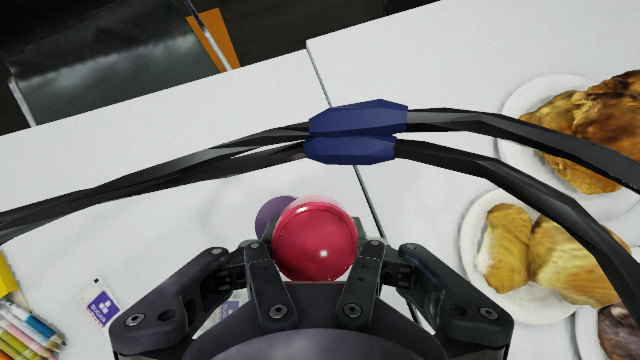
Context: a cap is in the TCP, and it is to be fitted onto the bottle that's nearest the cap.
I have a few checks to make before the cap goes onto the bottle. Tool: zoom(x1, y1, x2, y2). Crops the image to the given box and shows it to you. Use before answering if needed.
zoom(220, 120, 400, 300)
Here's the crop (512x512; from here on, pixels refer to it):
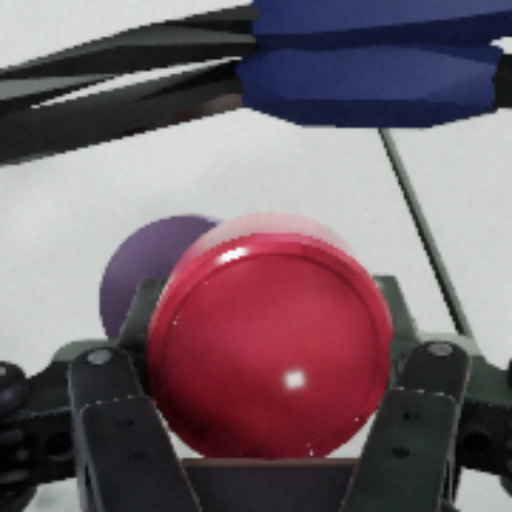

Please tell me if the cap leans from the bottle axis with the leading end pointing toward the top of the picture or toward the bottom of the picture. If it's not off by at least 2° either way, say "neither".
up

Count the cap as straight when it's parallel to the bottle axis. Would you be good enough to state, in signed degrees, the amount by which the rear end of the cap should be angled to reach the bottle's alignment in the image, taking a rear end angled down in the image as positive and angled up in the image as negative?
-18°

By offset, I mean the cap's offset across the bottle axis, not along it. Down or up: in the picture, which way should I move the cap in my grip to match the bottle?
up

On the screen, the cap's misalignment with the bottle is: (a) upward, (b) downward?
(b) downward
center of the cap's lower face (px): [268, 316]
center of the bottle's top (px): [181, 297]
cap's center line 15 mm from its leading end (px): [269, 338]
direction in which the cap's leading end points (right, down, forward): [-0.03, -0.13, 0.99]
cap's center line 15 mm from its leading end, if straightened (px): [269, 317]
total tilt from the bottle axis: 18°
